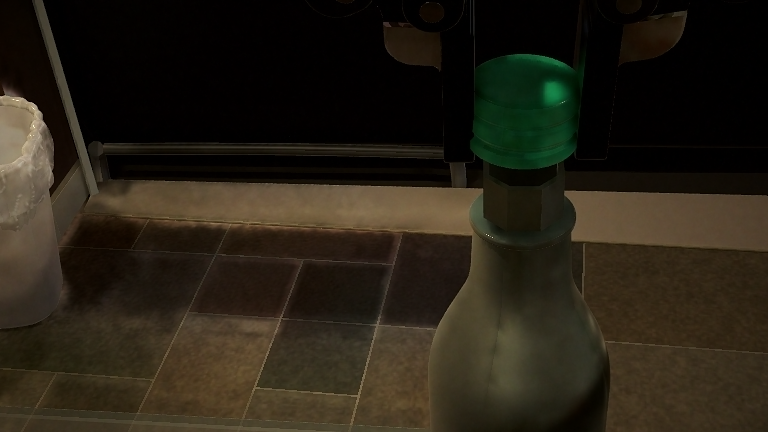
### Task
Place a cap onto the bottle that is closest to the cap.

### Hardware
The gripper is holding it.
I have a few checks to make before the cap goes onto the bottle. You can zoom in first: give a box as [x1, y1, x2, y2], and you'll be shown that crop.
[430, 50, 630, 250]
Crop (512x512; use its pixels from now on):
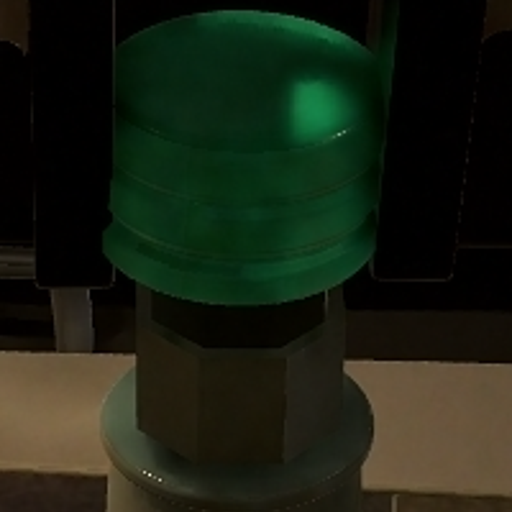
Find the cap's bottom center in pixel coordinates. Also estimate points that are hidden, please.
(234, 227)
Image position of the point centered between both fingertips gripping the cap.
(237, 205)
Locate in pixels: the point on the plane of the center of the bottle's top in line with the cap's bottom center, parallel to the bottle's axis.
(232, 309)
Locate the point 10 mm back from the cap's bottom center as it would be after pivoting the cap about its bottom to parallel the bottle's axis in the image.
(237, 129)
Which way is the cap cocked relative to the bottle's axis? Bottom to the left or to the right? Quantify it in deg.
1.3 degrees left
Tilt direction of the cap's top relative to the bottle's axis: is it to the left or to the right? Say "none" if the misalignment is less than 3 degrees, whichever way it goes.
none
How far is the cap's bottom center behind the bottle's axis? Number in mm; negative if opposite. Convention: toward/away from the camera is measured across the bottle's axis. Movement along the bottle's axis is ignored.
-1.7
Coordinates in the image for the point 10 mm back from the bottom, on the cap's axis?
(239, 130)
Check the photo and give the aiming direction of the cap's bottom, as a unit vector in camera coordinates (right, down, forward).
[0.04, 0.80, 0.60]
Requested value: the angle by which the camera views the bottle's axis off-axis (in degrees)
56.2
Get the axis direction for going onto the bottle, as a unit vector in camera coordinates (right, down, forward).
[0.06, 0.80, 0.59]
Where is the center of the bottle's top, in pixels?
(239, 299)
